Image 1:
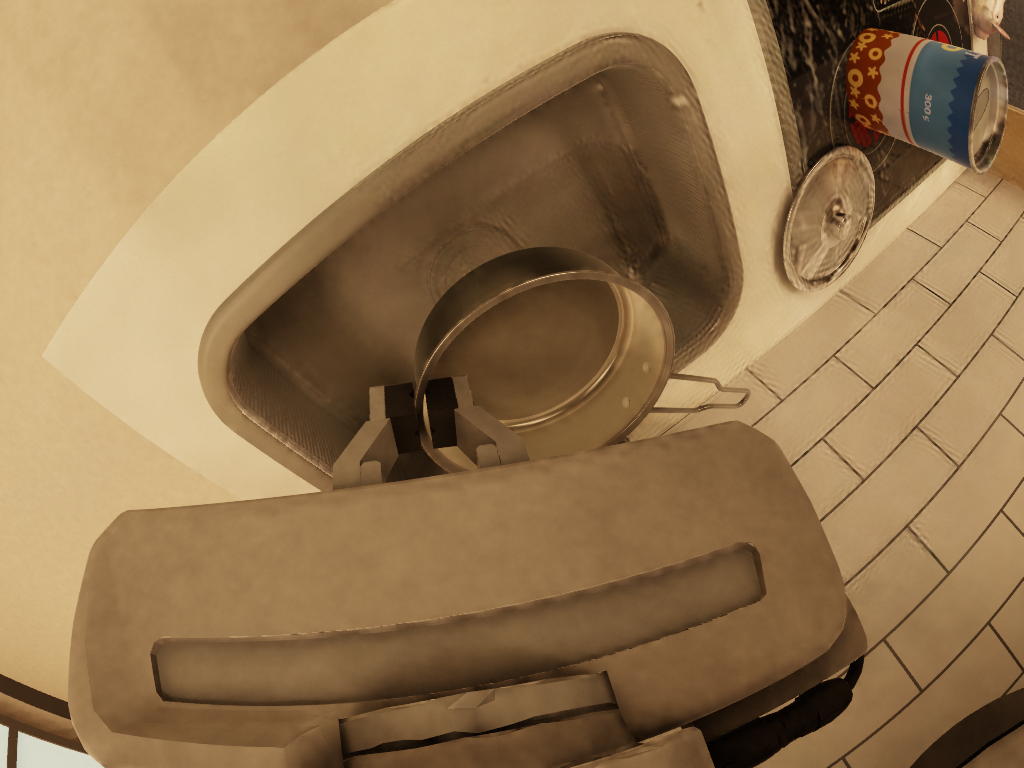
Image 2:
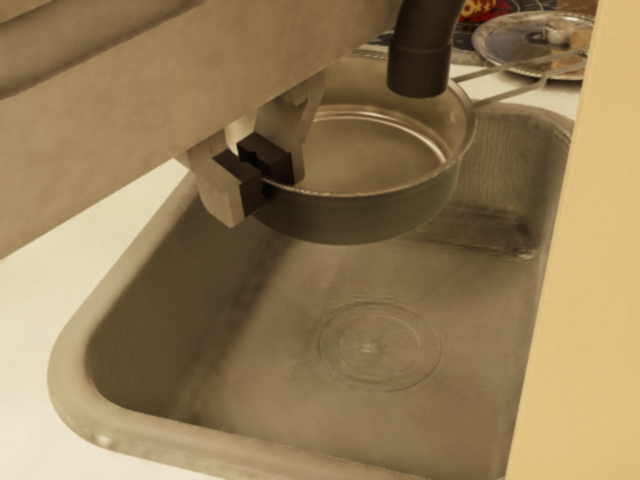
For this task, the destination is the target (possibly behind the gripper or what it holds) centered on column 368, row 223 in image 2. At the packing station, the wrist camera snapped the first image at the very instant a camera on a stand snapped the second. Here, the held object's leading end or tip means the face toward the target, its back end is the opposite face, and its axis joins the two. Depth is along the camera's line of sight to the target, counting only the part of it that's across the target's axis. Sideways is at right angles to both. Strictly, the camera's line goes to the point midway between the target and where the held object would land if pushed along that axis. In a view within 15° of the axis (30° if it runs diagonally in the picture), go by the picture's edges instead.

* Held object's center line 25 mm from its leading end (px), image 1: (549, 388)
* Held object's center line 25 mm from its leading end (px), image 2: (343, 121)
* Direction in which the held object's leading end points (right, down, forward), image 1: [-0.30, -0.65, 0.70]

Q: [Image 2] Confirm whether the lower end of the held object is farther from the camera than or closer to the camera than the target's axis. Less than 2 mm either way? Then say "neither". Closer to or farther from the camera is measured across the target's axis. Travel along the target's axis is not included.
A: Farther

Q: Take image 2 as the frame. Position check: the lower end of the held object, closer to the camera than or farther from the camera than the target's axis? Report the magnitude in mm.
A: Farther, 3 mm
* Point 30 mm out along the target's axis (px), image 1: (545, 374)

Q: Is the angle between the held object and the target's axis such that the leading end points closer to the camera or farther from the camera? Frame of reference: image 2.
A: Farther
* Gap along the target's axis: 22 mm
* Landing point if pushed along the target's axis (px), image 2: (344, 220)
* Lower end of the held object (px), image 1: (526, 345)
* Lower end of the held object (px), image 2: (343, 175)
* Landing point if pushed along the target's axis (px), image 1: (507, 319)
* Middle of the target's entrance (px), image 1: (517, 335)
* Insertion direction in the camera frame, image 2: [0.04, 0.79, 0.61]
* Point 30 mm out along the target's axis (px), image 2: (368, 160)
